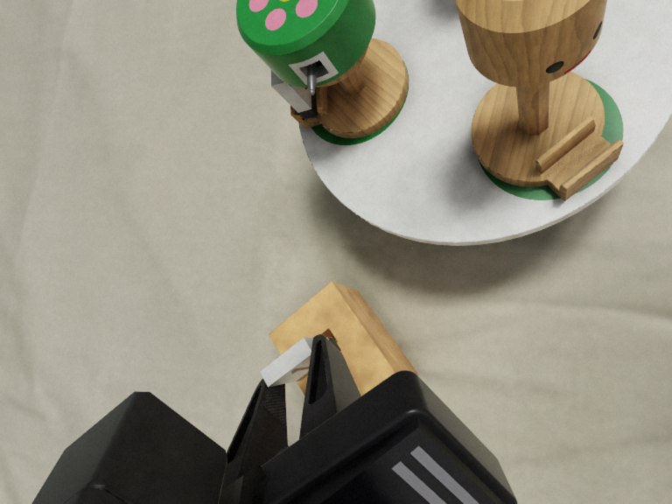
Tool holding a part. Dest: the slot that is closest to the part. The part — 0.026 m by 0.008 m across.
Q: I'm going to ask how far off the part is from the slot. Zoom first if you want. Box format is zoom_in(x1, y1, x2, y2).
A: zoom_in(230, 270, 390, 430)
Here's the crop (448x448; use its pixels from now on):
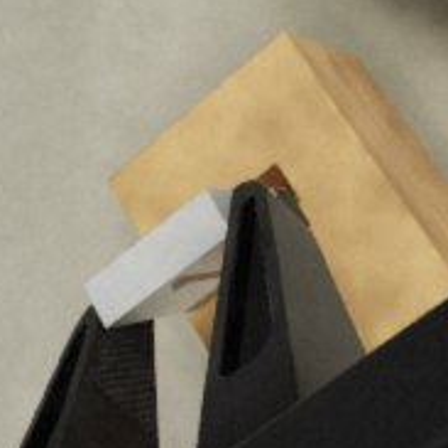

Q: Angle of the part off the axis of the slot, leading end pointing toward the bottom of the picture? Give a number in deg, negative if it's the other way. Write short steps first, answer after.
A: Leading end at [247, 248]
30 mm back along its center line: [169, 257]
If it were straight, that would be at [166, 249]
The difference has a component of 8.0 px toward the bottom of the picture
At about 6.57 px/mm, that's 8.0 / 6.57 = 1.2 mm
Its back end leans asin(1.2 / 30) = 2° that way, so its leading end points toward the top of the picture
=> -2

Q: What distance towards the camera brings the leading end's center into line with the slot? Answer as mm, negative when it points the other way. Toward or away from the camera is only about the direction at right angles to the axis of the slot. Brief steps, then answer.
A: Leading end at [247, 248], slot at [238, 223]
Gap along the axis ≈ 27.7 mm
Pushed straight in, it lands at [308, 247]
Its miss has a component of 70.2 px nearer to the camera
Scale that way ≈ 4.57 px/mm
Offset = 70.2 / 4.57 = 15.4 mm
=> -15.4

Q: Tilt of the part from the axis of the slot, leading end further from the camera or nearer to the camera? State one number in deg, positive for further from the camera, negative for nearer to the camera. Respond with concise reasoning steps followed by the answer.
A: If it were straight, the part would be seen about 25° from end-on
It's seen about 24° from end-on
Its back end leans 25 - 24 = 1° nearer to the camera, so its leading end points further from the camera
=> 1

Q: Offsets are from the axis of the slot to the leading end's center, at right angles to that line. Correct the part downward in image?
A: No

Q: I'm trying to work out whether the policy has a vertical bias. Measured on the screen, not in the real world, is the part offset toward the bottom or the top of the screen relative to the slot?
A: Bottom

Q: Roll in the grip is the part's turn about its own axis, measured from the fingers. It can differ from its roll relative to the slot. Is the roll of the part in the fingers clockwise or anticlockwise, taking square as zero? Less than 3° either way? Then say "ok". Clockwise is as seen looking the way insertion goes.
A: ok

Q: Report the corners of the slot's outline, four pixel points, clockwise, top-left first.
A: [176, 244], [276, 162], [301, 200], [200, 283]

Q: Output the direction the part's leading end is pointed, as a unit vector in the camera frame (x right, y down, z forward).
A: [0.37, 0.16, 0.91]

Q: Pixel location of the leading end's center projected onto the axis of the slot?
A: [172, 221]
